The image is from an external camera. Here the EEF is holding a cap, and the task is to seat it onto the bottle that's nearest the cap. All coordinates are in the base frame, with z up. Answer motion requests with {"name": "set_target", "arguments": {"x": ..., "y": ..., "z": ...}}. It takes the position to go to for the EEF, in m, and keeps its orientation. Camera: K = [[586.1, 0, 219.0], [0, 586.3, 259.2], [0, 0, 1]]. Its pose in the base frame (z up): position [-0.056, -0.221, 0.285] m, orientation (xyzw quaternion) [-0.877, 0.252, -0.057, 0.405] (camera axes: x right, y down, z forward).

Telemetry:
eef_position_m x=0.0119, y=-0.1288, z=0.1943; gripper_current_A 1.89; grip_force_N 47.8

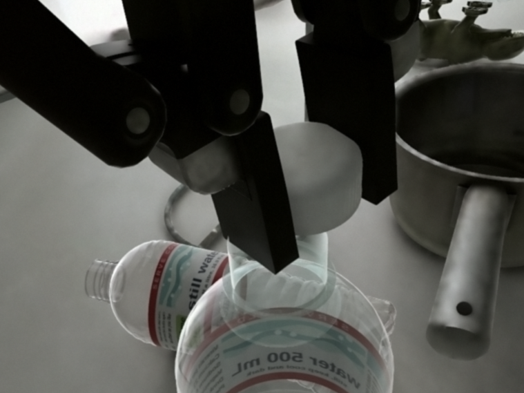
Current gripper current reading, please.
1.89 A
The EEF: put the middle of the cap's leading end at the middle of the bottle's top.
{"name": "set_target", "arguments": {"x": 0.0013, "y": -0.1331, "z": 0.1765}}
